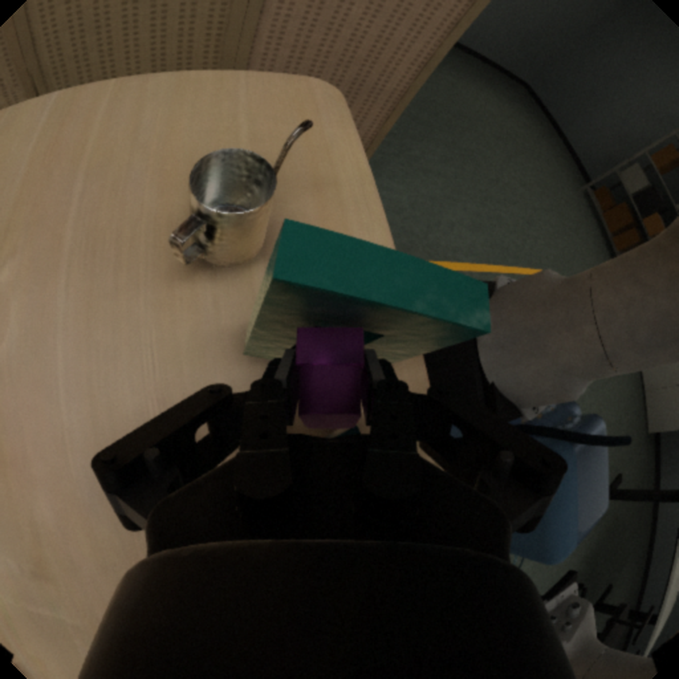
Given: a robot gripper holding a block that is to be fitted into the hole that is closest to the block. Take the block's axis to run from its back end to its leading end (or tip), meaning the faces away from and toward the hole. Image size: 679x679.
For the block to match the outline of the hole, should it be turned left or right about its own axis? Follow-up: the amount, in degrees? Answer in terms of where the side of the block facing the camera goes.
20° right
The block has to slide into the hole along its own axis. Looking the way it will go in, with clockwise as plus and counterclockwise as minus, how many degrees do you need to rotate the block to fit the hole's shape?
+20°
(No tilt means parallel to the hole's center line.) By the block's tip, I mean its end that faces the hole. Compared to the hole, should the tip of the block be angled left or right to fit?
Right.
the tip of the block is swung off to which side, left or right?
left
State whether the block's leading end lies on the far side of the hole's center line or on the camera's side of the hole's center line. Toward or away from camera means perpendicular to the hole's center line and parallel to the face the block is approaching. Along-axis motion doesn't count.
camera's side
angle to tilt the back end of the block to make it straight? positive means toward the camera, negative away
-7°
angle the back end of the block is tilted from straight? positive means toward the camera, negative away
+7°
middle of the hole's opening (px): (331,343)
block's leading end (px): (330,350)
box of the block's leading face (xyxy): [296, 326, 363, 368]
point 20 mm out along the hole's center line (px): (327,376)
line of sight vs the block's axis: 70°
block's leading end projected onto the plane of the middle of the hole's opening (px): (331,337)
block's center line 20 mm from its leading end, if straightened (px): (326,387)
